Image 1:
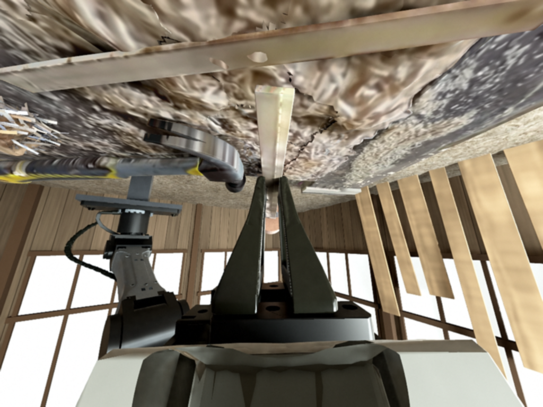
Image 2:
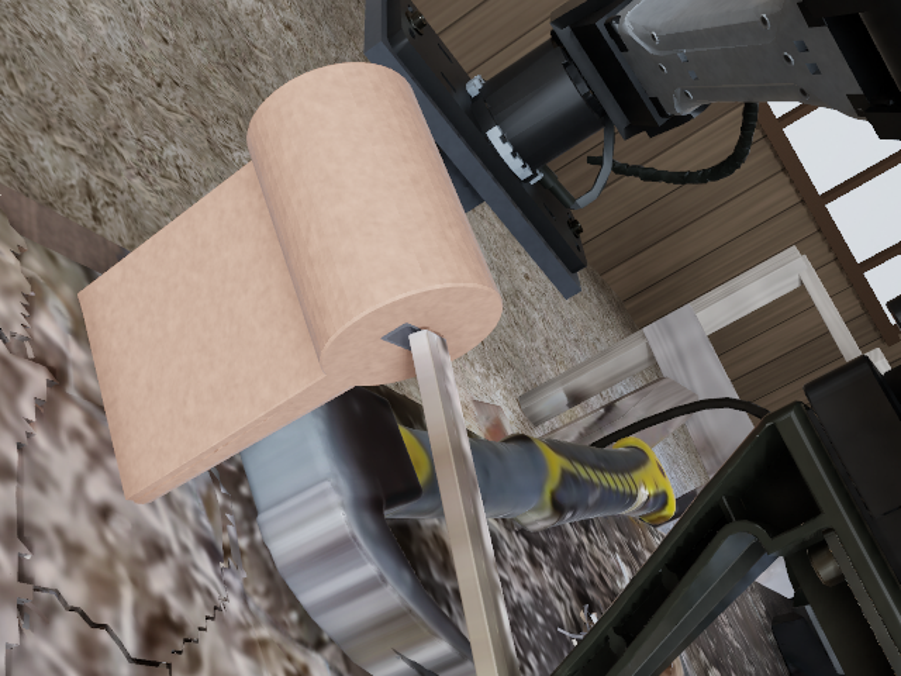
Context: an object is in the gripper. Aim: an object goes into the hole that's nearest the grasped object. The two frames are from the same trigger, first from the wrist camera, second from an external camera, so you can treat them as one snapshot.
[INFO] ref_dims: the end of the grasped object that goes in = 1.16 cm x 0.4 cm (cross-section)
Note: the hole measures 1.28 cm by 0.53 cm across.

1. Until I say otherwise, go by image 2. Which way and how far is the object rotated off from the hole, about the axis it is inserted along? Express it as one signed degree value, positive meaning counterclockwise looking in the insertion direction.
-7°

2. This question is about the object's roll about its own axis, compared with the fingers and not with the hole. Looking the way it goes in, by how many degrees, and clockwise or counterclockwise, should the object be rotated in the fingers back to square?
It should be rotated 7° counterclockwise back to square.

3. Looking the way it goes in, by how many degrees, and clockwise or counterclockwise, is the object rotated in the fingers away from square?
It's rotated 7° clockwise away from square.

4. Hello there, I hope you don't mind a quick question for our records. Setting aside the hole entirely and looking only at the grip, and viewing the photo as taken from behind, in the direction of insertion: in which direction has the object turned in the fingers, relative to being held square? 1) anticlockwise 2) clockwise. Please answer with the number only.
2

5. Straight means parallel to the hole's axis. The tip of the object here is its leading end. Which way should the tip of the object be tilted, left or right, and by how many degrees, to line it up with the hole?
Left, 8 degrees

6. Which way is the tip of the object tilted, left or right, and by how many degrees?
Right, 8 degrees

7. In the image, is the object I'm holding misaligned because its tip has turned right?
Yes

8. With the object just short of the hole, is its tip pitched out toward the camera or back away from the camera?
Out toward the camera

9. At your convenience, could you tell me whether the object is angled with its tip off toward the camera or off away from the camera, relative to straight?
Toward

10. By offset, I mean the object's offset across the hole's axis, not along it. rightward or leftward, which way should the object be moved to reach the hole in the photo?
leftward

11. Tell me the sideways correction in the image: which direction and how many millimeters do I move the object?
Left, 3 mm

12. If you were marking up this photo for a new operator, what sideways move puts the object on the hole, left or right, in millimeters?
Left, 3 mm
